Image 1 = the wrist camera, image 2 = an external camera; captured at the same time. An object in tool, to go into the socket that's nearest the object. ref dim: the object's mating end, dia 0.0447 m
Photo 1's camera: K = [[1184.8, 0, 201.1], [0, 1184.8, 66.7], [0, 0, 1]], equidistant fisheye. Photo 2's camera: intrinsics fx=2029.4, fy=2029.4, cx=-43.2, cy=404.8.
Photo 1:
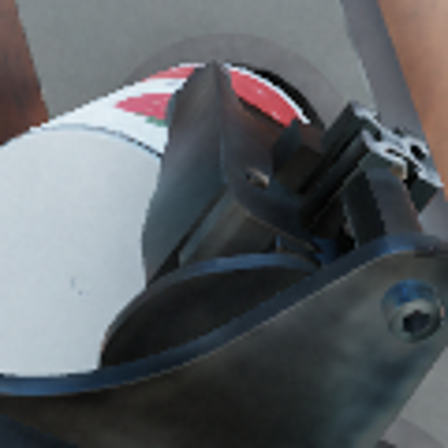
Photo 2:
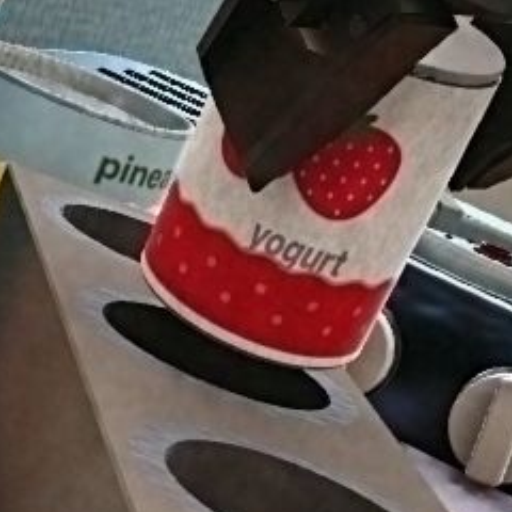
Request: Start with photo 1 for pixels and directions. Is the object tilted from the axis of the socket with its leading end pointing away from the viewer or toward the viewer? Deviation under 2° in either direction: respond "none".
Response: none

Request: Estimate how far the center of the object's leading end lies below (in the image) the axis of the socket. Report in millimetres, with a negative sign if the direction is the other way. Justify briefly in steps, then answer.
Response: Leading end at (212, 180), socket at (222, 179)
Gap along the axis ≈ 11.0 mm
Pushed straight in, it lands at (232, 177)
Its miss has a component of 1.3 px toward the top of the picture
Scale that way ≈ 5.15 px/mm
Offset = 1.3 / 5.15 = 0.3 mm
Answer: -0.3

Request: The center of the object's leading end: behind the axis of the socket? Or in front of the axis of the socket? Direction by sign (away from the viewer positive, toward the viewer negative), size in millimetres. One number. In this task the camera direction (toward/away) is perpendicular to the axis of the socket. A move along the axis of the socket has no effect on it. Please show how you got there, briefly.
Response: Photo 1: leading end at (212, 180), socket at (222, 179)
Photo 2: leading end at (249, 304), socket at (216, 354)
Let g be the gap along the axis, d the offset away from photo 1's camera, and s the offset downward in photo 1
s ≈ -0.2 mm
In photo 1 it looks 1.8 mm out along the axis: 0.34 g + 0.94 d = 1.8
In photo 2 it looks 10.8 mm out along the axis: 0.97 g - 0.03 d - 0.23 s = 10.8
Solving: g = 11.0 mm, d = -2.1 mm
Answer: -2.1

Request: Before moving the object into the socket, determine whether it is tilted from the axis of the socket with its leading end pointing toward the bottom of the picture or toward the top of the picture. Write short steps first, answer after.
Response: Leading end at (212, 180)
50 mm back along its center line: (107, 263)
If it were straight, that would be at (94, 196)
The difference has a component of 68.7 px toward the bottom of the picture
At about 6.82 px/mm, that's 68.7 / 6.82 = 10.1 mm
Its back end leans asin(10.1 / 50) = 12° that way, so its leading end points toward the top of the picture
Answer: Up
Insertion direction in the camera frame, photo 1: [0.35, 0.04, 0.93]
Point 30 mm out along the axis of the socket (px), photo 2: (279, 207)
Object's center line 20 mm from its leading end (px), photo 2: (292, 212)
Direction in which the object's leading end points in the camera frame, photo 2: [-0.32, 0.81, 0.49]
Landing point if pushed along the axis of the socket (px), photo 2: (226, 357)

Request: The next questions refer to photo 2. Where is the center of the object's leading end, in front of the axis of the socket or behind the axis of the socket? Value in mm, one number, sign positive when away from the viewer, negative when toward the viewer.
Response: 0.5

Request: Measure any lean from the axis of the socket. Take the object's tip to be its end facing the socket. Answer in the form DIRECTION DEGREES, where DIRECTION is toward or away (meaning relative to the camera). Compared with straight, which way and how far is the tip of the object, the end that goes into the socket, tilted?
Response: away 12
